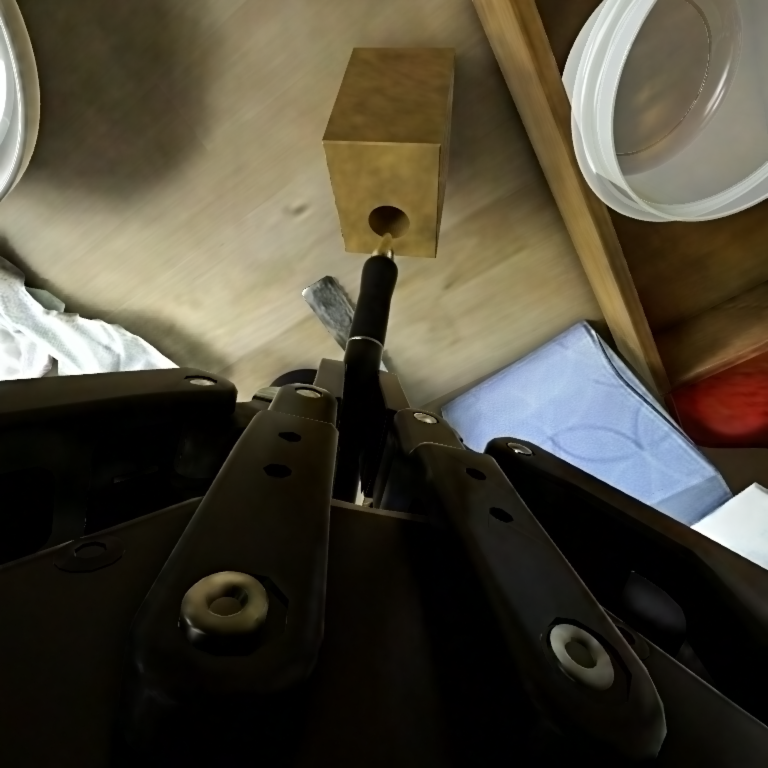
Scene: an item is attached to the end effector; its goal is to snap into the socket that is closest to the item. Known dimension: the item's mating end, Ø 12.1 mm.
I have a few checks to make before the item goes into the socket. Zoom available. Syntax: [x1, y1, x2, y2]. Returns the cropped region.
[290, 120, 510, 340]
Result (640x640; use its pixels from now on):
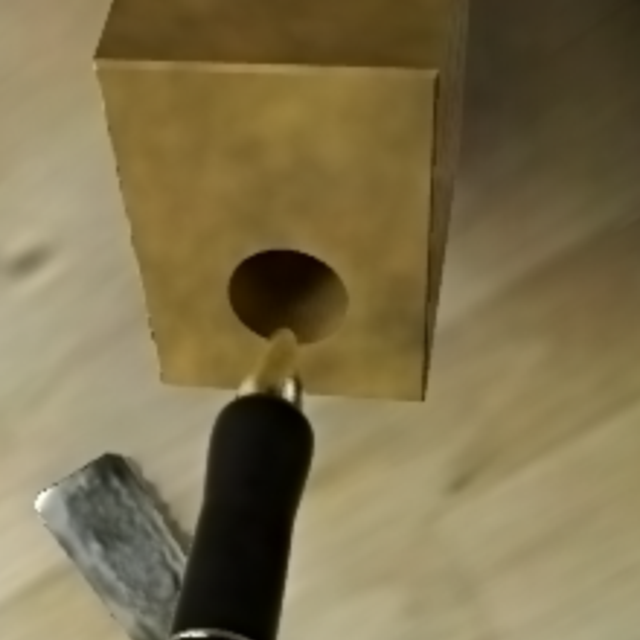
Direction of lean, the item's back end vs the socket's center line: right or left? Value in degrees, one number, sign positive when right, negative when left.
0
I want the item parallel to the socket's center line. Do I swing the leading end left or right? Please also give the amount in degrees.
0 degrees
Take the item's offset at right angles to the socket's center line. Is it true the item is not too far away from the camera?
Yes
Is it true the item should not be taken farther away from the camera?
No
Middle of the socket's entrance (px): (288, 299)
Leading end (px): (284, 335)
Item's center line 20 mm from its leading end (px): (258, 464)
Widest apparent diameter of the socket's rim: 123 px
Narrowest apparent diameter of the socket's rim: 93 px
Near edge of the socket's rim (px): (298, 251)
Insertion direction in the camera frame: [0.16, -0.89, 0.44]
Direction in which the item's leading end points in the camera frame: [0.15, -0.89, 0.43]
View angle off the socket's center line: 44 degrees
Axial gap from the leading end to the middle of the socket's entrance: 11 mm
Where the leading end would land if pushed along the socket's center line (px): (297, 270)
